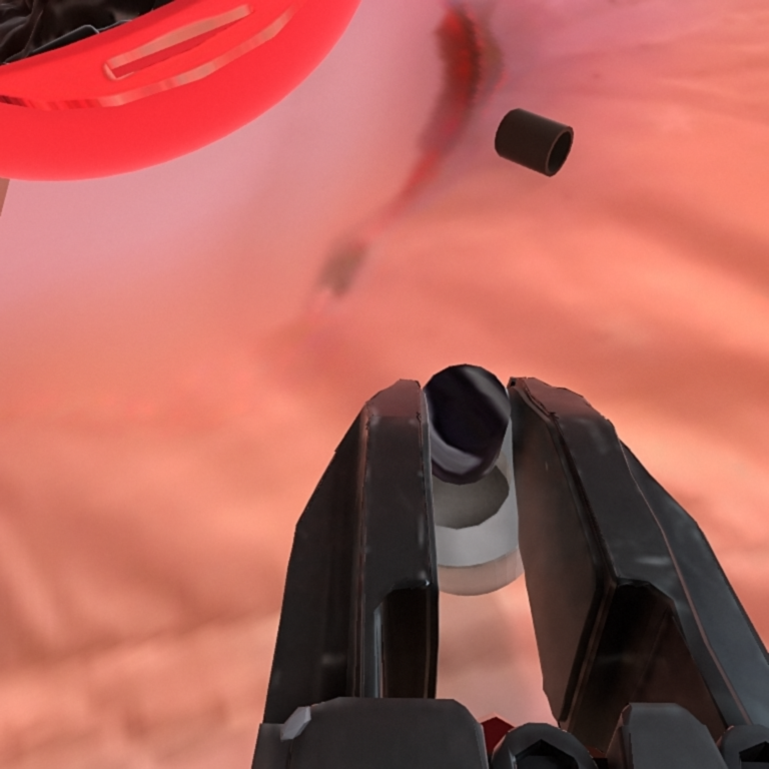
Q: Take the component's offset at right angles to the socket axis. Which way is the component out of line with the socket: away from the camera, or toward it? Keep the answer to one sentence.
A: It is out of line away from the camera.
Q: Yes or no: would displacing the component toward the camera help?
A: Yes
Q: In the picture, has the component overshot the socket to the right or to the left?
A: It has overshot to the right.
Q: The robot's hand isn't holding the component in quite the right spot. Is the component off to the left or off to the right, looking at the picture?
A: It's off to the right.
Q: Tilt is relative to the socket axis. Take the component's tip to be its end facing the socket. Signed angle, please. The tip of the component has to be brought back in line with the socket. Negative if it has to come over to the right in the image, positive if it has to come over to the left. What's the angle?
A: -7°
